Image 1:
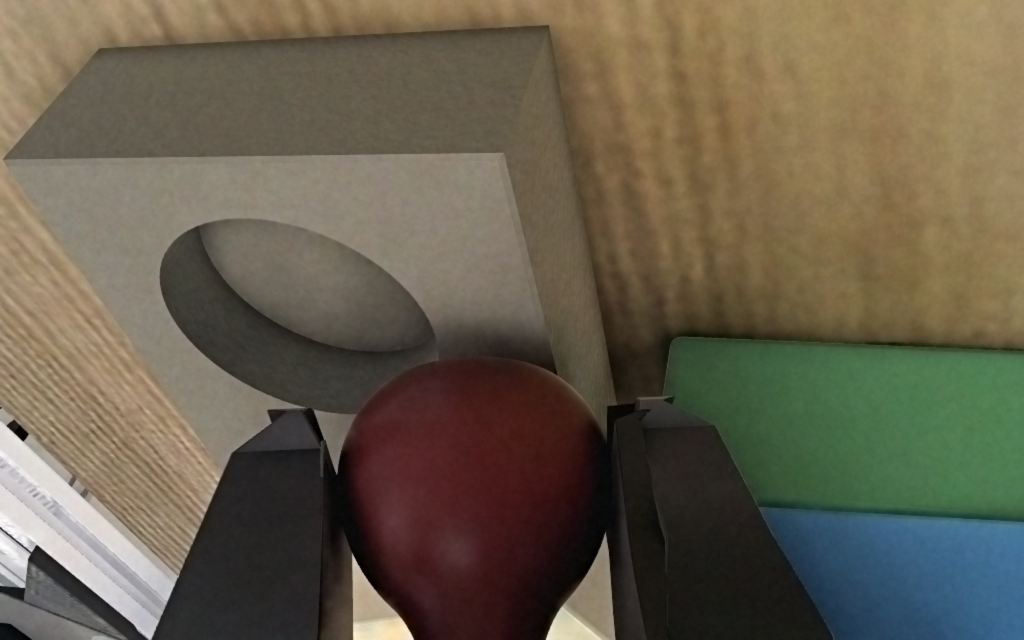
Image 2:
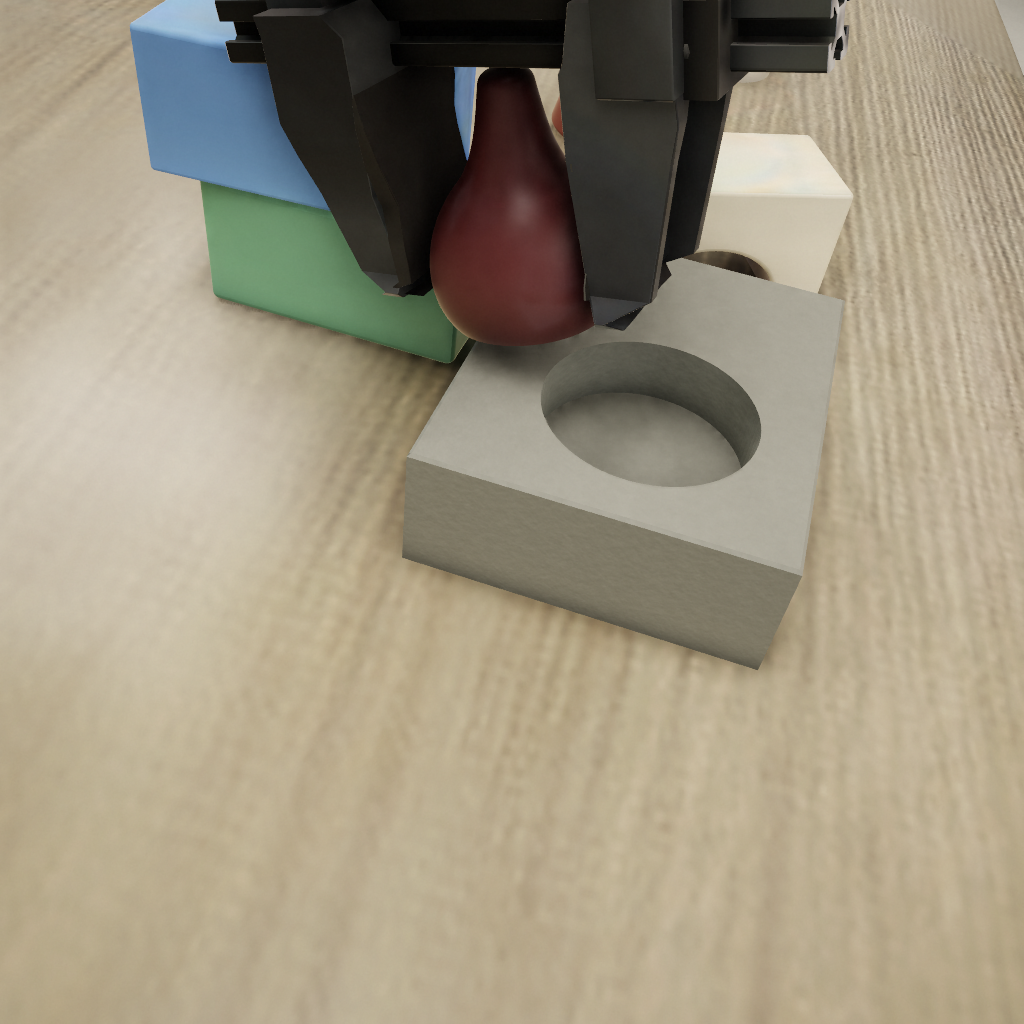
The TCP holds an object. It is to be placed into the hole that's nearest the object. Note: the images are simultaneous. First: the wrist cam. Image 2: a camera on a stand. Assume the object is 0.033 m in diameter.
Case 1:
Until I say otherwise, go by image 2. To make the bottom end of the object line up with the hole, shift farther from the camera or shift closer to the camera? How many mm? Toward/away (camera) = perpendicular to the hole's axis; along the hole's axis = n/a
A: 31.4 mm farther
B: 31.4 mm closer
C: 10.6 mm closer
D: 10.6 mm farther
C
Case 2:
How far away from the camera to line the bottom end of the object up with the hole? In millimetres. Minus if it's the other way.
-10.6
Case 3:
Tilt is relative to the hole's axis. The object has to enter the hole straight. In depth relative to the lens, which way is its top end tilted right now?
Away from the lens
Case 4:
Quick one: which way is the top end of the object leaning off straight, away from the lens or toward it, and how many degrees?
Away from the lens, 7°
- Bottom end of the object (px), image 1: [473, 421]
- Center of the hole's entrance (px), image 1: [298, 326]
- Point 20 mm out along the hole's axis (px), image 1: [239, 449]
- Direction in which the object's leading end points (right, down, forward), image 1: [-0.05, -0.78, 0.62]
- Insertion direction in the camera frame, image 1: [0.22, -0.74, 0.64]
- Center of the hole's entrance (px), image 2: [651, 408]
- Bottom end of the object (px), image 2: [531, 309]
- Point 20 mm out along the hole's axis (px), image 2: [676, 313]
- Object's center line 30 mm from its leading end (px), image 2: [512, 136]
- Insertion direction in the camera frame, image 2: [-0.11, 0.70, 0.71]
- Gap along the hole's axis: 8.3 mm
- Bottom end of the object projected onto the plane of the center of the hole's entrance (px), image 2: [525, 347]
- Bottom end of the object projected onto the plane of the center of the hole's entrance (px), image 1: [488, 370]
